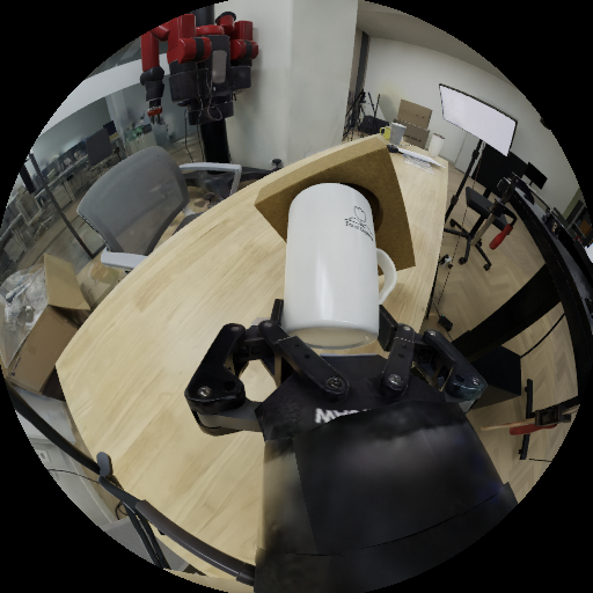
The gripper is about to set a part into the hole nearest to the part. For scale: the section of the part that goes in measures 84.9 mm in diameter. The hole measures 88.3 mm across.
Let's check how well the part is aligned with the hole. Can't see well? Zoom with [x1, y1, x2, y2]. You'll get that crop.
[170, 110, 420, 360]
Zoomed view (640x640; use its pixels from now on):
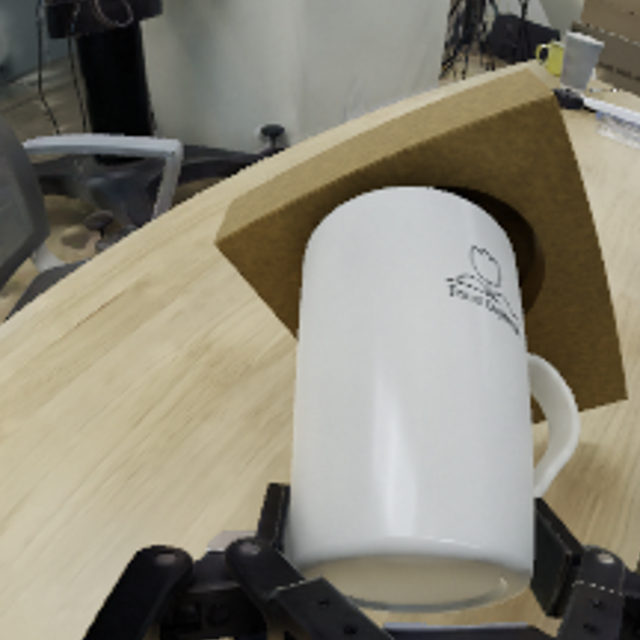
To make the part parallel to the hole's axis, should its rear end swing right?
yes
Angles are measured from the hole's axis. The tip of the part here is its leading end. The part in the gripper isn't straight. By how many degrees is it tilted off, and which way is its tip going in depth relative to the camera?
5.6°, tip toward the camera
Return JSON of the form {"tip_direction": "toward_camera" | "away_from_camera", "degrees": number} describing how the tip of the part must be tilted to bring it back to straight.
{"tip_direction": "away_from_camera", "degrees": 5.6}
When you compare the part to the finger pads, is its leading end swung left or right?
right
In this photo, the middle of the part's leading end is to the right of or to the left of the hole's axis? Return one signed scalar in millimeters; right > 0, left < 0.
-13
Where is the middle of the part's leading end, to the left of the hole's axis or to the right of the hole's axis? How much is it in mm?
13 mm left
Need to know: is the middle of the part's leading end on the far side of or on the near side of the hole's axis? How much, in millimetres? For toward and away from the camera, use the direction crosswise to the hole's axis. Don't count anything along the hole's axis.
10 mm to the near side
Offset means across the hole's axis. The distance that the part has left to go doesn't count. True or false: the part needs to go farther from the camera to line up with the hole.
True
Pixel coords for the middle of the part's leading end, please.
[409, 272]
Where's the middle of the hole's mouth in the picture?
[443, 277]
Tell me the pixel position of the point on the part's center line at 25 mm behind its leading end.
[411, 316]
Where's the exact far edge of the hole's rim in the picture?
[450, 351]
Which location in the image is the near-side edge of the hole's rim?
[431, 185]
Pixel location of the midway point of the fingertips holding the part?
[403, 507]
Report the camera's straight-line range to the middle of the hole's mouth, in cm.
23.3 cm
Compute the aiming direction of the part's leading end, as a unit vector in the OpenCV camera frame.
[0.08, -0.89, 0.45]
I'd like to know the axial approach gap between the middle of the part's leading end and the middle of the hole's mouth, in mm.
7
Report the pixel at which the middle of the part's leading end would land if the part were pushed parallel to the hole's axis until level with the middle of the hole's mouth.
[408, 262]
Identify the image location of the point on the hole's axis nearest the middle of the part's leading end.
[444, 287]
